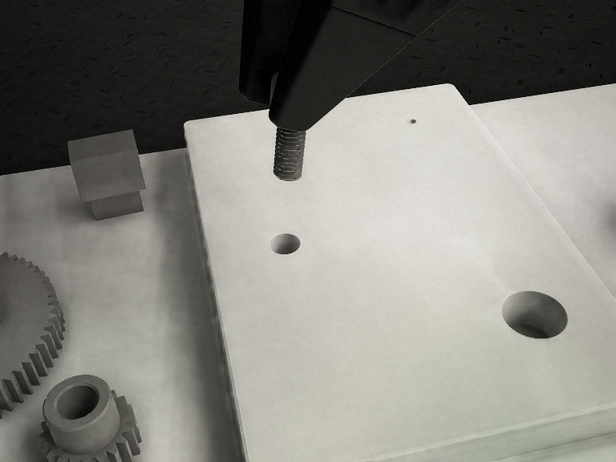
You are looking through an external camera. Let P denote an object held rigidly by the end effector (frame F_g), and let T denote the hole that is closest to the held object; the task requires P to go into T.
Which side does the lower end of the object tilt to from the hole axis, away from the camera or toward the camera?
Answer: toward
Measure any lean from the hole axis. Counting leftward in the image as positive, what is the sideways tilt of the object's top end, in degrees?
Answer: -7.1°
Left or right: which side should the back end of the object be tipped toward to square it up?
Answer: Left
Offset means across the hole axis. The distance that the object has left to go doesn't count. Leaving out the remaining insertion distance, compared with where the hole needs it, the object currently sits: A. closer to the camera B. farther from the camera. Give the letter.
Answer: B
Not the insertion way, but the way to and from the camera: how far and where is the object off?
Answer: 1.2 mm too far from the camera
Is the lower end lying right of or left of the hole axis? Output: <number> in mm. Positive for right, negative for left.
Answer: 2.0
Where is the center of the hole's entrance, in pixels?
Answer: (284,243)
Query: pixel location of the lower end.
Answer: (287,174)
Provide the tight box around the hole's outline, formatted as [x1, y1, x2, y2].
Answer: [269, 233, 299, 253]
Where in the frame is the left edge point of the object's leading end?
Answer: (272,173)
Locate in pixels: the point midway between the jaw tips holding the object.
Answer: (276,117)
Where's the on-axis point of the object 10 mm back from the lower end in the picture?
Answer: (290,142)
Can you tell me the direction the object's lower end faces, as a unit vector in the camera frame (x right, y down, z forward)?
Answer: [-0.09, 0.80, 0.59]
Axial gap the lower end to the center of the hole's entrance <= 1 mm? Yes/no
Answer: no
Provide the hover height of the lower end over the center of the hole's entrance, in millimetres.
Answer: 24.6 mm
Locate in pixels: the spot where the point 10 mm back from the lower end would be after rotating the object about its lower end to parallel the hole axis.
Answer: (285,143)
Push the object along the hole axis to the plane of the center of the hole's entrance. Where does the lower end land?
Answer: (291,240)
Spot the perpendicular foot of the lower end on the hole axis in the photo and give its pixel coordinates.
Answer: (280,177)
